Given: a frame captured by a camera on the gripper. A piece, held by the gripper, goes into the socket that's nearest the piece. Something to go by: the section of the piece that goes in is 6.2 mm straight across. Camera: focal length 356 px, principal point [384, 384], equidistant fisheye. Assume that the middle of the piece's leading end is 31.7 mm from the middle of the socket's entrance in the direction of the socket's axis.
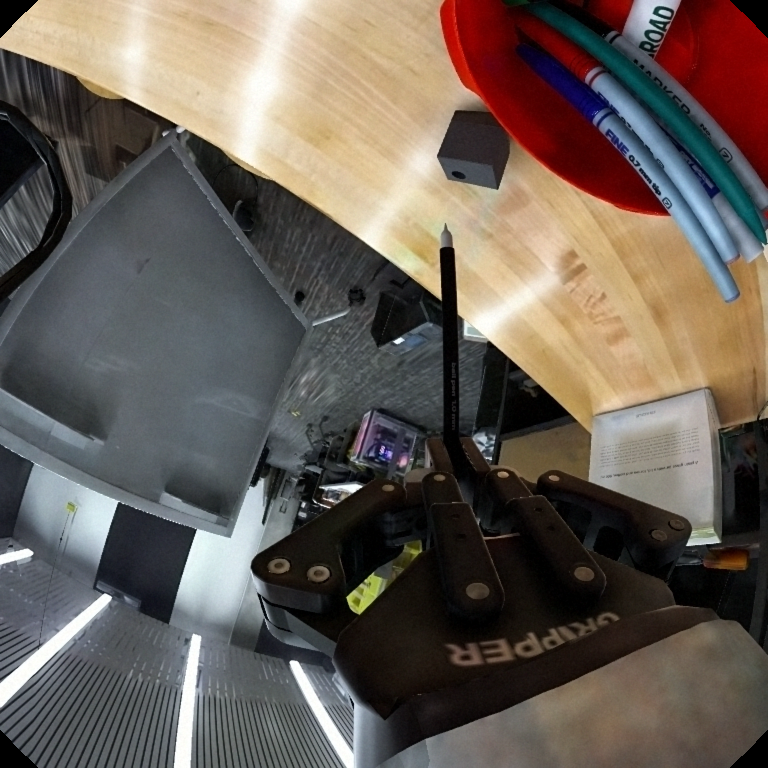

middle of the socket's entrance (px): [458, 175]
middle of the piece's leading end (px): [445, 223]
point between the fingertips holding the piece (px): [448, 453]
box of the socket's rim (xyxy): [451, 171, 465, 179]
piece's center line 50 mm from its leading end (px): [450, 318]
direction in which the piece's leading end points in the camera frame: [0.00, -1.00, 0.05]
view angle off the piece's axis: 62°
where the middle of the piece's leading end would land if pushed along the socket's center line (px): [463, 172]
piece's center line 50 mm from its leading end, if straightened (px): [412, 314]

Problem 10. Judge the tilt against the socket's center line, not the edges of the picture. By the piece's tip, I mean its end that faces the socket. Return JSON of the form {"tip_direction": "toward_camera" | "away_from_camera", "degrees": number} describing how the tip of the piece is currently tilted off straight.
{"tip_direction": "away_from_camera", "degrees": 11}

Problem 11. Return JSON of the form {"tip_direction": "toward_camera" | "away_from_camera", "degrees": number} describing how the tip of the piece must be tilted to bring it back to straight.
{"tip_direction": "toward_camera", "degrees": 11}

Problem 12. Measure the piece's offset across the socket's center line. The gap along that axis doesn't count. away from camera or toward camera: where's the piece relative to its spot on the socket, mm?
toward camera, 5.0 mm

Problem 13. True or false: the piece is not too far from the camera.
True
